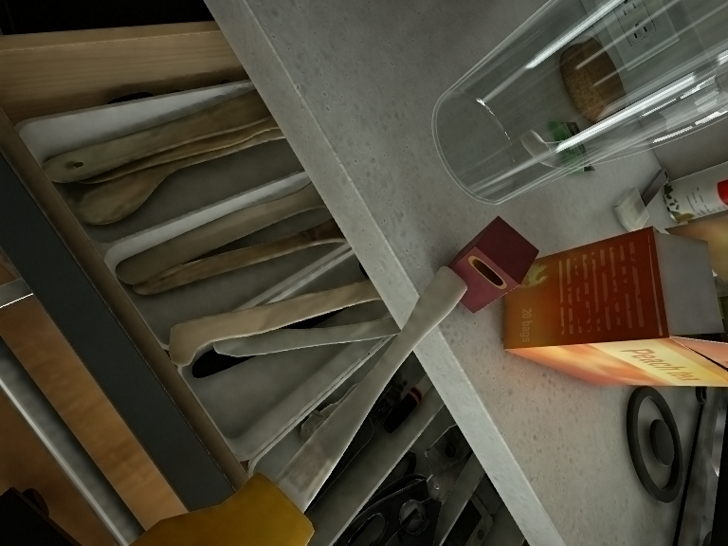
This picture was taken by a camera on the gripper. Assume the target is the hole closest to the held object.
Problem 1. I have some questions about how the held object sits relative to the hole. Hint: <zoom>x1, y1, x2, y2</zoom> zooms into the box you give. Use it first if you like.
<zoom>400, 230, 540, 370</zoom>
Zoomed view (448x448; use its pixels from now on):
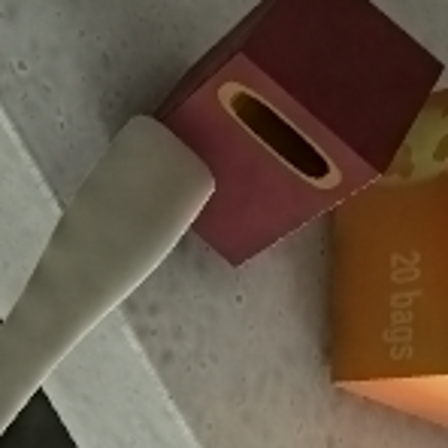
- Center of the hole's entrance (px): (278, 135)
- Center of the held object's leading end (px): (177, 147)
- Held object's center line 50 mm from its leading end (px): (66, 296)
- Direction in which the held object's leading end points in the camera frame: [0.56, -0.53, 0.64]
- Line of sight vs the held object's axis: 41°
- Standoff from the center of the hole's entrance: 6 mm
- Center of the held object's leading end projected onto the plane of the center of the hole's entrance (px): (189, 130)
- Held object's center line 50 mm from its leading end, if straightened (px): (55, 309)

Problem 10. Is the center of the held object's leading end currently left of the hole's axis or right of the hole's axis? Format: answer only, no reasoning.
Left

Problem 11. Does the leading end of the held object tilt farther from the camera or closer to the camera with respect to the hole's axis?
Farther

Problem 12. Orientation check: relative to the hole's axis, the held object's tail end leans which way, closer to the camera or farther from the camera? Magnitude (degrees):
Closer, 6°

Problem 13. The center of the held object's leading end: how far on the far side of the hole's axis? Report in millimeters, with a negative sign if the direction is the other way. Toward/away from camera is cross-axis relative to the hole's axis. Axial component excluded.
13

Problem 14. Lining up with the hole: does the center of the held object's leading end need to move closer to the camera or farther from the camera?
Closer
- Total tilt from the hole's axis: 6°
